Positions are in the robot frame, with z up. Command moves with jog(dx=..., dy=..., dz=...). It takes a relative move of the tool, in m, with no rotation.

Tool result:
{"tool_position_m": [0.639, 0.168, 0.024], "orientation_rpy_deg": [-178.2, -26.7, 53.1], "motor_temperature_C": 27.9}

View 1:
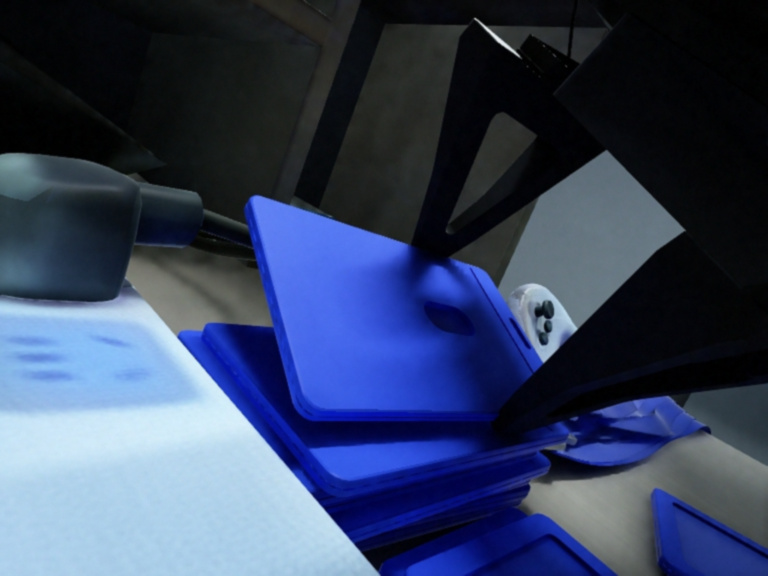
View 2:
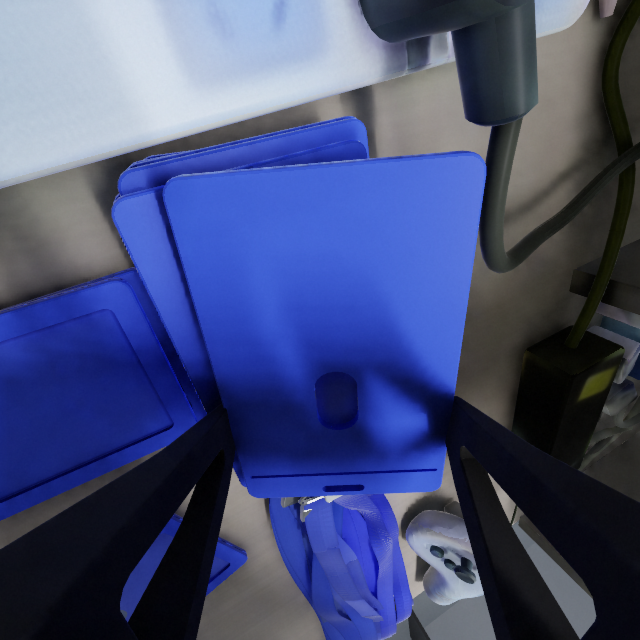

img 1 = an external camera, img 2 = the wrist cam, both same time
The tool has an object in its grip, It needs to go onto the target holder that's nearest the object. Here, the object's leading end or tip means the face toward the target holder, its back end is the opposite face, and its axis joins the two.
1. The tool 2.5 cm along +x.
jog(dx=0.025, dy=0.000, dz=0.000)
